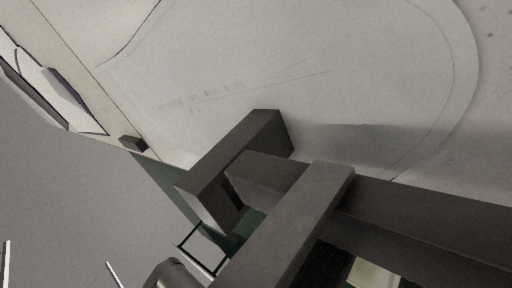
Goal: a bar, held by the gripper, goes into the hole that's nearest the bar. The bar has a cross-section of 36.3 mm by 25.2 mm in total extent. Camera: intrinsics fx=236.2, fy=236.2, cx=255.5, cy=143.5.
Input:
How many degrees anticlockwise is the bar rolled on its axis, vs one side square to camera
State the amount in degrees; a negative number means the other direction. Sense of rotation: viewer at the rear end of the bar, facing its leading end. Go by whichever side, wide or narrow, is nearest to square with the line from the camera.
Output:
-32
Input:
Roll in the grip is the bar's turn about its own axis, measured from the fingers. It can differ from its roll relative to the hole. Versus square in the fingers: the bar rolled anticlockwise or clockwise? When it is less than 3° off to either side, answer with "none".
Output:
none
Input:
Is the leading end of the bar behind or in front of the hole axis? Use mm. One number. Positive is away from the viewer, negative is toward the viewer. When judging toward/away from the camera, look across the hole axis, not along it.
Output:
-22.2
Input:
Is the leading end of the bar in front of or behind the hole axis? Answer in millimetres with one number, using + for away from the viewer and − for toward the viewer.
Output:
-22.2
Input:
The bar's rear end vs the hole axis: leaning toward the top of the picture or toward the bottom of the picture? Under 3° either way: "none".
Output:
none
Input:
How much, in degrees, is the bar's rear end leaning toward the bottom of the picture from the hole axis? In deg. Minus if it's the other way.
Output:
+1
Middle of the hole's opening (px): [239, 188]
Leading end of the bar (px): [244, 176]
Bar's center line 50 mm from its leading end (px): [297, 194]
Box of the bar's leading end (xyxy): [222, 148, 262, 204]
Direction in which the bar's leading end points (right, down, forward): [-0.70, -0.13, 0.71]
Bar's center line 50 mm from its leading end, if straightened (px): [298, 193]
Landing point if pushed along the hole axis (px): [225, 171]
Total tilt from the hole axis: 2°
